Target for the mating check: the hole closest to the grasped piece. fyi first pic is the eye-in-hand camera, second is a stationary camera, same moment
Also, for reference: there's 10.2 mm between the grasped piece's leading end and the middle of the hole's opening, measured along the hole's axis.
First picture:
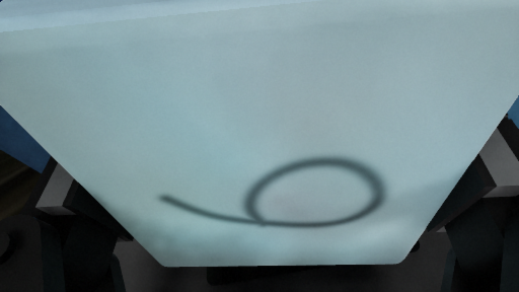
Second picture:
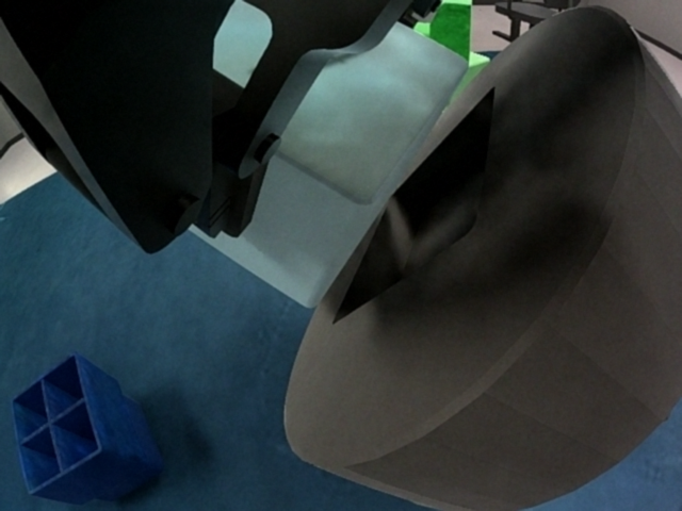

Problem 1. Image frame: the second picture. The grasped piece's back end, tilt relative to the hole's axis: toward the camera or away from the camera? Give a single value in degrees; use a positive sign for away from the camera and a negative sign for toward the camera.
10.3
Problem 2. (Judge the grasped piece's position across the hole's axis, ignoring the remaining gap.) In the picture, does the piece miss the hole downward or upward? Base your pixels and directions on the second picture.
It misses downward in the picture.
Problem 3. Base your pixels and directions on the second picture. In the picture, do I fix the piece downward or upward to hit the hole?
Fix it upward in the picture.
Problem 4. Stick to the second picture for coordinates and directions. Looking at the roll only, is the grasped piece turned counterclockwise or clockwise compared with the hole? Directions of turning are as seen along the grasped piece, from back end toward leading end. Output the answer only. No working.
Clockwise
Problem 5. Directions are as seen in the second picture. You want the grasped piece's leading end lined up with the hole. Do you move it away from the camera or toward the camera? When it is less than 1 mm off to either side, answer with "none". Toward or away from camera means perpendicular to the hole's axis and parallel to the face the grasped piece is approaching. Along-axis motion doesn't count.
Away
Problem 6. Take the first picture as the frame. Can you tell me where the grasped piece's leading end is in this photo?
(275, 170)
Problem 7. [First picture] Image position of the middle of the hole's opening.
(290, 174)
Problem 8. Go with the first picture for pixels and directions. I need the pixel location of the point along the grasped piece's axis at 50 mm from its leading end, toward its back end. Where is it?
(265, 43)
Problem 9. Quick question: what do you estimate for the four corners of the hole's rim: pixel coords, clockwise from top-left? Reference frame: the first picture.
(205, 125), (350, 93), (423, 250), (206, 287)
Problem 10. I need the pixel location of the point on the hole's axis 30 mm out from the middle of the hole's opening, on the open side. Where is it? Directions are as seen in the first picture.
(281, 129)
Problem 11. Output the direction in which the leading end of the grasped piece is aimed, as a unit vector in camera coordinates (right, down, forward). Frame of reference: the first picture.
[0.09, 0.69, 0.72]
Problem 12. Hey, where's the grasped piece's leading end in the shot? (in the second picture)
(390, 192)
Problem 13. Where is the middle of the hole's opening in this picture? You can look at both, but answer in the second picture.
(415, 204)
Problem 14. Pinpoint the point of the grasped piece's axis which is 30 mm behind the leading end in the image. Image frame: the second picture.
(310, 142)
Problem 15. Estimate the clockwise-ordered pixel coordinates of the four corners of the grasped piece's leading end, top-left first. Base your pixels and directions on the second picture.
(473, 62), (397, 187), (313, 311), (373, 206)
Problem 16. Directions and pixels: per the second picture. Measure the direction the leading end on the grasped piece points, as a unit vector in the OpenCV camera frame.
[0.84, 0.55, -0.04]
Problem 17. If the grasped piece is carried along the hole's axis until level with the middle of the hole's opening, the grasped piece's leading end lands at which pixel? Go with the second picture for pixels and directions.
(416, 210)
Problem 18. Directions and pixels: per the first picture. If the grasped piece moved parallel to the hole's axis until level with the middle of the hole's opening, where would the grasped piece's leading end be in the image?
(278, 183)
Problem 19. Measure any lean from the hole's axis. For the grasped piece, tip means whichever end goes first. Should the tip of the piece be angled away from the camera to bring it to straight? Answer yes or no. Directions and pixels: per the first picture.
yes
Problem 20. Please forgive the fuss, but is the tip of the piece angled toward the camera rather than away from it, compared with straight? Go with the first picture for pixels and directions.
Yes
